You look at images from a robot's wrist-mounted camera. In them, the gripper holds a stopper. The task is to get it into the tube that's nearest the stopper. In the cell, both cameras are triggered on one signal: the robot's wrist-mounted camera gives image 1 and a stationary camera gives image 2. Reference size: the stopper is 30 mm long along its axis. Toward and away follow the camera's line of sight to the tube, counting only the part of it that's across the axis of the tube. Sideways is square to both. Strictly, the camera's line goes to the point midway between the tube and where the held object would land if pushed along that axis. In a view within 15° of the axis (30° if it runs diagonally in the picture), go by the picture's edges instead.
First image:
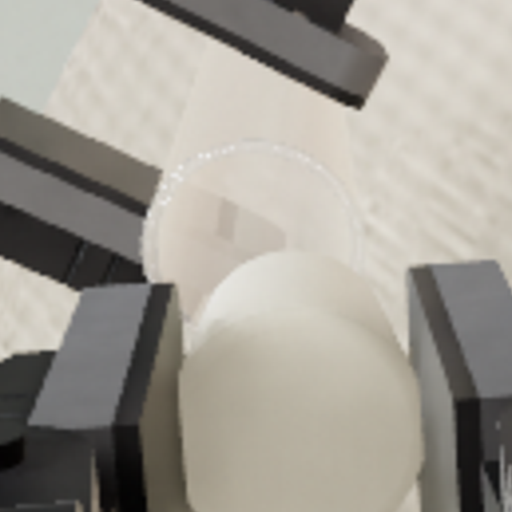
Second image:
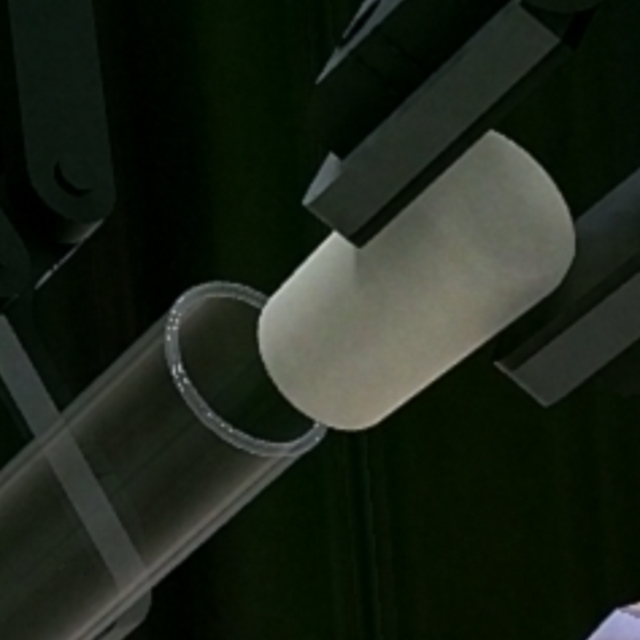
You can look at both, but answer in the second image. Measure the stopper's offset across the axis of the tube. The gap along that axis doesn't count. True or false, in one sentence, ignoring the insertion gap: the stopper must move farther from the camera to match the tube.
True, it must move farther from the camera.

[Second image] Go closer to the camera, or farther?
Farther.

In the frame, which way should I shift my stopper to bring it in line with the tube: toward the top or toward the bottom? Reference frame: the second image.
top
